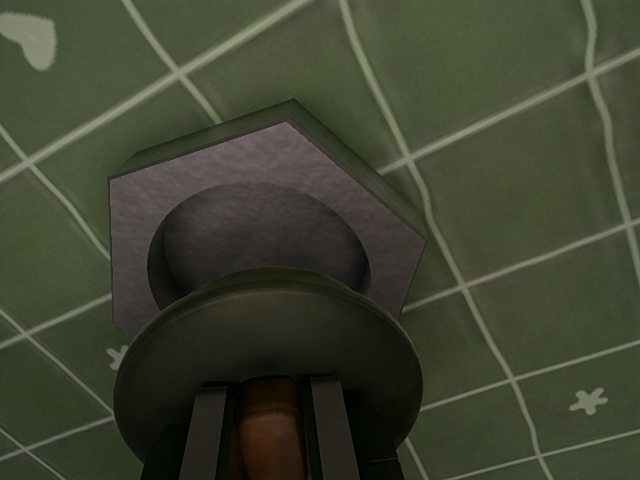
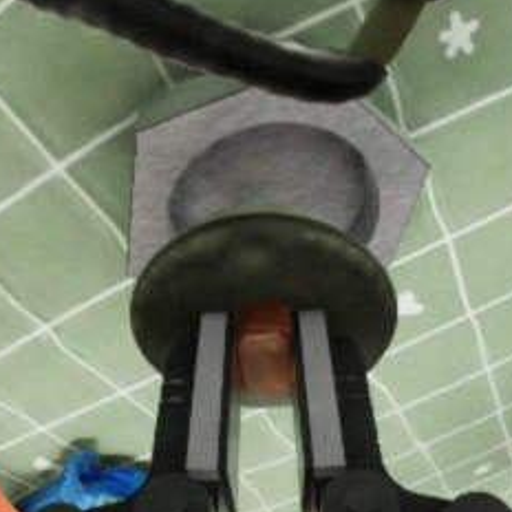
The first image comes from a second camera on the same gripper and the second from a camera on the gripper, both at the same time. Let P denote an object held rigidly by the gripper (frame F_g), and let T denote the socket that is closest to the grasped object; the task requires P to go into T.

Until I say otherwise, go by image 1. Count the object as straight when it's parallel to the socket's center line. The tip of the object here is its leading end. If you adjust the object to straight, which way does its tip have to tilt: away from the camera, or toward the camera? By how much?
Toward the camera, 2.1 degrees

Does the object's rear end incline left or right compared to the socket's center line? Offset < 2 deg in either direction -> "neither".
Right

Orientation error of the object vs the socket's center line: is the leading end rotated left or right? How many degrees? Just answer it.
Left, 7.2 deg

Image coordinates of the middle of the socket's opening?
(259, 285)

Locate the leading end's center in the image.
(273, 360)

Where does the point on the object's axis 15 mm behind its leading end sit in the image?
(274, 416)

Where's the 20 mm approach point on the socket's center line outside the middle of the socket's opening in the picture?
(246, 335)

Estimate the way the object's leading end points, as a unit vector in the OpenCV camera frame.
[-0.10, -0.49, 0.87]

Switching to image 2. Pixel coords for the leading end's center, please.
(263, 288)

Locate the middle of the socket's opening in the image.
(275, 221)

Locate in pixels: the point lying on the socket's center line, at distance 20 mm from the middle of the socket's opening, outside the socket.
(287, 268)

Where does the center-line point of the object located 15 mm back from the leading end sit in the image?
(264, 335)

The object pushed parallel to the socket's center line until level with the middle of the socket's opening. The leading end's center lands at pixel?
(250, 221)

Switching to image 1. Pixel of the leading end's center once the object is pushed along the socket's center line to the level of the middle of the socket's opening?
(285, 287)

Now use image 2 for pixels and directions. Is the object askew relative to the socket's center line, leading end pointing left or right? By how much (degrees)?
Right, 7.4 deg

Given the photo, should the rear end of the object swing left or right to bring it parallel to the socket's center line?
Right
